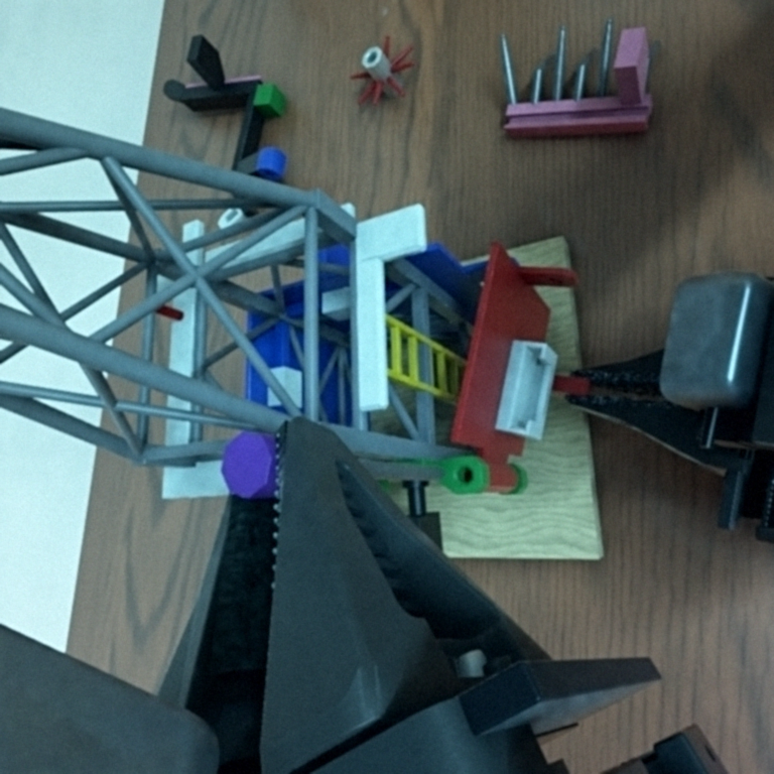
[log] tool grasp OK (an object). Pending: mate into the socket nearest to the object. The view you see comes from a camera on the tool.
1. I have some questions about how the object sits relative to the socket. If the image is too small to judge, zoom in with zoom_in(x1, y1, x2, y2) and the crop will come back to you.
zoom_in(400, 410, 510, 520)
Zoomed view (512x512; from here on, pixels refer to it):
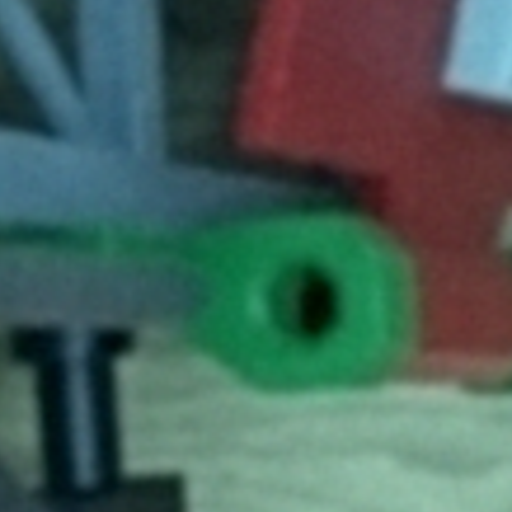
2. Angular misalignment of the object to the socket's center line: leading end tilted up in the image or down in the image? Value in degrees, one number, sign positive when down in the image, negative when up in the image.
-1
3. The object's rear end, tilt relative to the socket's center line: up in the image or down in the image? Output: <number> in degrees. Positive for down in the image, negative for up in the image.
1
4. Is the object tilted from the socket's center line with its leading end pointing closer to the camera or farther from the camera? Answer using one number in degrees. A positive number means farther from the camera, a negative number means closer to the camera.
1
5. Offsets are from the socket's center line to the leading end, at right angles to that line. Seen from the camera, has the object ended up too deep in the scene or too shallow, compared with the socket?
Too deep
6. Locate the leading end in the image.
(201, 295)
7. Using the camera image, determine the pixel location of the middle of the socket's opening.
(295, 302)
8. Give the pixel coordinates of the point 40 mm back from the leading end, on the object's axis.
(4, 286)
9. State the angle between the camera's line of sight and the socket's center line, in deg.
21°
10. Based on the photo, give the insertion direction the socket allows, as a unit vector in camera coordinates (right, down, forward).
[0.49, 0.17, 0.86]
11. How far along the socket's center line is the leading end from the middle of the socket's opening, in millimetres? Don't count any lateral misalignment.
2 mm
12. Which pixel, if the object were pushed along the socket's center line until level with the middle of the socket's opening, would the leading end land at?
(209, 296)
